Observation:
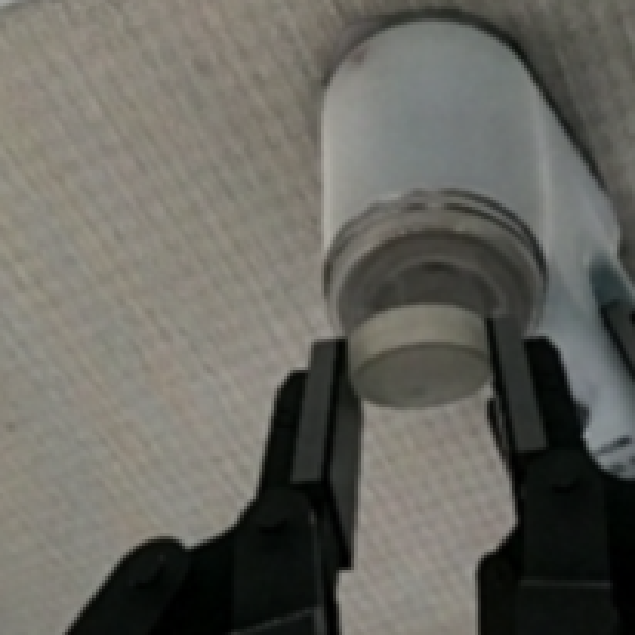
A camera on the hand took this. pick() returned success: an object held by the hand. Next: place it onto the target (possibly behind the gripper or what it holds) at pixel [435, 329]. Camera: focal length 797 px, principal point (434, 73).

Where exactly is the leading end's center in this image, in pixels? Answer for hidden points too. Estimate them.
(419, 341)

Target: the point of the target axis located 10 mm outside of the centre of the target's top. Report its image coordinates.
(435, 361)

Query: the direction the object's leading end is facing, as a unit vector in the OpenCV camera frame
[-0.10, -0.69, 0.72]

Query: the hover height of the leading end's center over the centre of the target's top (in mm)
12.6 mm

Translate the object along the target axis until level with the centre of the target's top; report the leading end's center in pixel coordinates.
(420, 301)

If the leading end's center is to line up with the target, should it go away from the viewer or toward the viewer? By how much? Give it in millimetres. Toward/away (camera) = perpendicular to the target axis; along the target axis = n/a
Away, 8.3 mm

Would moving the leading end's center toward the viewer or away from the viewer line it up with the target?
Away

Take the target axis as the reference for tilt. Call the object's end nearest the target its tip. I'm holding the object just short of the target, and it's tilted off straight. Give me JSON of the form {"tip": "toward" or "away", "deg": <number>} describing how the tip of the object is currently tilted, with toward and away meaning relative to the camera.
{"tip": "toward", "deg": 19}

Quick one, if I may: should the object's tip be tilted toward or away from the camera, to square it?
Away

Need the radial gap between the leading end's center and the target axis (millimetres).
9.0 mm
